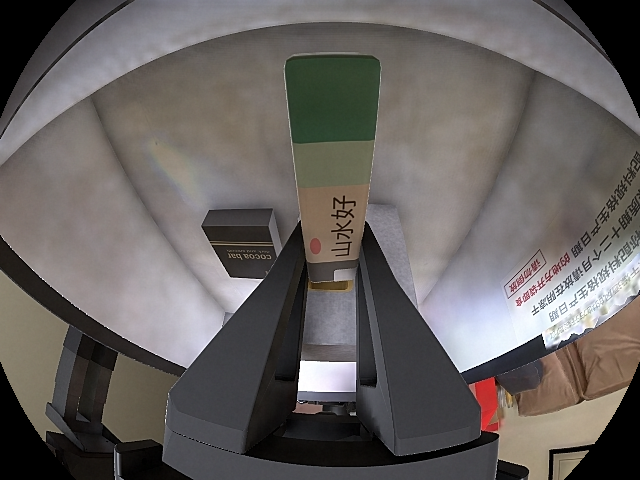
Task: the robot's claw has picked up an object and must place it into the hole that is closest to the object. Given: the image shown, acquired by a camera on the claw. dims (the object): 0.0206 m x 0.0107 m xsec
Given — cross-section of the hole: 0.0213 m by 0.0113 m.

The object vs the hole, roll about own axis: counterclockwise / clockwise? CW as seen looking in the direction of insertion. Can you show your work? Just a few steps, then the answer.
Across its leading end, its midline runs from (309, 275) to (354, 271)
Matched to the hole, that would run from (309, 273) to (354, 274)
So it's rolled about 7° counterclockwise
Answer: counterclockwise
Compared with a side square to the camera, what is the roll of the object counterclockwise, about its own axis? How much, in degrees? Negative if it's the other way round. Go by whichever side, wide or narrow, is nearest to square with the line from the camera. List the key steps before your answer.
Across its leading end, its midline runs from (309, 275) to (354, 271)
Square to the camera, that would run from (309, 273) to (354, 274)
So it's rolled about 7° counterclockwise
Answer: 7
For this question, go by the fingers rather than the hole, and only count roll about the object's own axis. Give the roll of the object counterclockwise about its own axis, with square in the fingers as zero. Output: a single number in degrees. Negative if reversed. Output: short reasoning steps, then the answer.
Across its leading end, its midline runs from (309, 275) to (354, 271)
Square in the fingers, that would run from (309, 272) to (354, 274)
So it's rolled about 8° counterclockwise
Answer: 8
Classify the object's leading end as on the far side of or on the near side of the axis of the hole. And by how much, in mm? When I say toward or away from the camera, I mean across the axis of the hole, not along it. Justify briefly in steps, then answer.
Leading end at (332, 273), hole at (328, 280)
Gap along the axis ≈ 17.0 mm
Pushed straight in, it lands at (331, 291)
Its miss has a component of 11.6 px to the near side
Scale that way ≈ 1.73 px/mm
Offset = 11.6 / 1.73 = 6.7 mm
Answer: near side, 6.7 mm
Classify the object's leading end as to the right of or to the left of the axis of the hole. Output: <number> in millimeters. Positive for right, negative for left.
1.8
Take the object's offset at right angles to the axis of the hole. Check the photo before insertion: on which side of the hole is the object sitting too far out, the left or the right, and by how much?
The right, 1.8 mm
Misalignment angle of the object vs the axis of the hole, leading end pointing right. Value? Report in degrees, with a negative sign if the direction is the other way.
0
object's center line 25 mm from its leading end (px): (332, 235)
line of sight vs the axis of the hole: 30 deg
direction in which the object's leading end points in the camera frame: [0.03, 0.65, 0.76]
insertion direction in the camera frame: [0.03, 0.64, 0.76]
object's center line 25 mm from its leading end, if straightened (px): (333, 236)
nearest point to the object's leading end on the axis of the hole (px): (328, 261)
